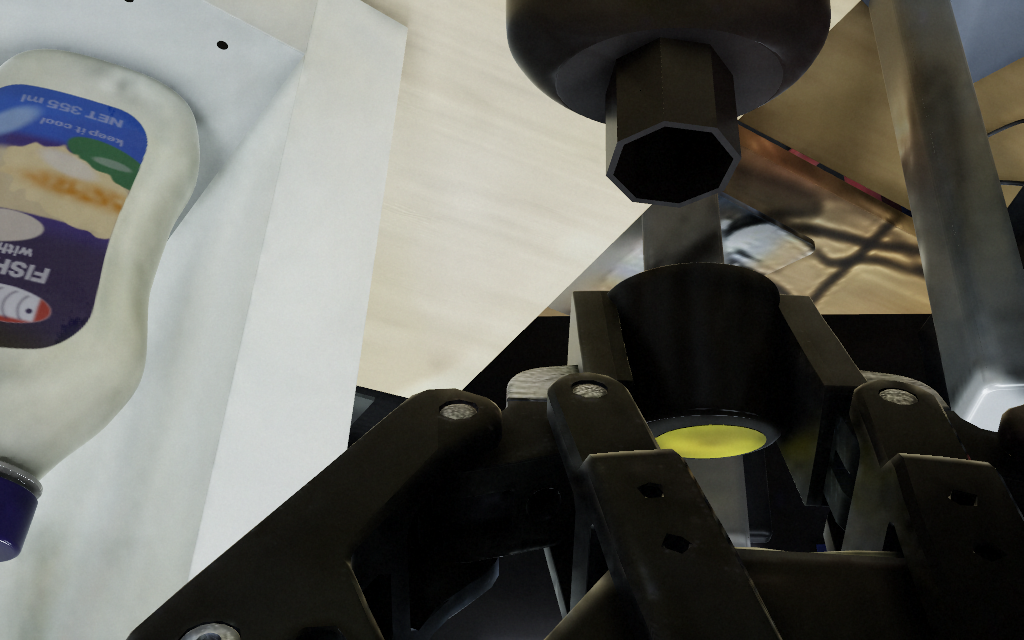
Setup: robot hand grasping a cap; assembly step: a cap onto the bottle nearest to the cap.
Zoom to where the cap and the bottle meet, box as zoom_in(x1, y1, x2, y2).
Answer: zoom_in(440, 40, 920, 520)
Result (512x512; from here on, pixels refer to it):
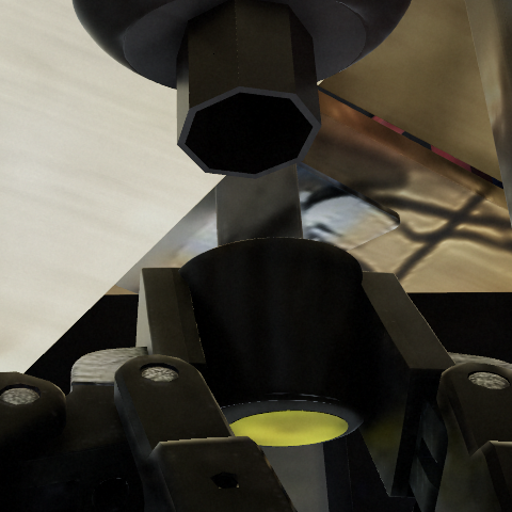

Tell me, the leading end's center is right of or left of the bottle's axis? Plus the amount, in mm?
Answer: right, 1.8 mm

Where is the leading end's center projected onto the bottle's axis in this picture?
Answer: (255, 268)

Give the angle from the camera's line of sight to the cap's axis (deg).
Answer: 65°

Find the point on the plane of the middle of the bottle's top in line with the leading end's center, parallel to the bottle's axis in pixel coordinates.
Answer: (258, 148)

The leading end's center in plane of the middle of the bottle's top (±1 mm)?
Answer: no

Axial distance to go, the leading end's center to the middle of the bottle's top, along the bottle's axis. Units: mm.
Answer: 29.2 mm

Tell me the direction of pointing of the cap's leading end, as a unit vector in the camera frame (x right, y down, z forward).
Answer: [0.02, -0.91, 0.42]

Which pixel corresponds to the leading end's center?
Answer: (266, 279)

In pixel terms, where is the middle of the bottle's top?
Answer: (248, 135)

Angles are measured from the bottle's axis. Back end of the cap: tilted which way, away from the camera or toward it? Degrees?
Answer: Away from the camera, 7°

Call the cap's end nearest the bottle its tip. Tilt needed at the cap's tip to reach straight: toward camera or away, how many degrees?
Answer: Away, 7°

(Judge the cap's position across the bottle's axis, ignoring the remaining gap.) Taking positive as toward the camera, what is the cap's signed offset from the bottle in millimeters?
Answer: -4.0 mm

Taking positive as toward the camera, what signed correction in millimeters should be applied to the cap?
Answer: +4.0 mm
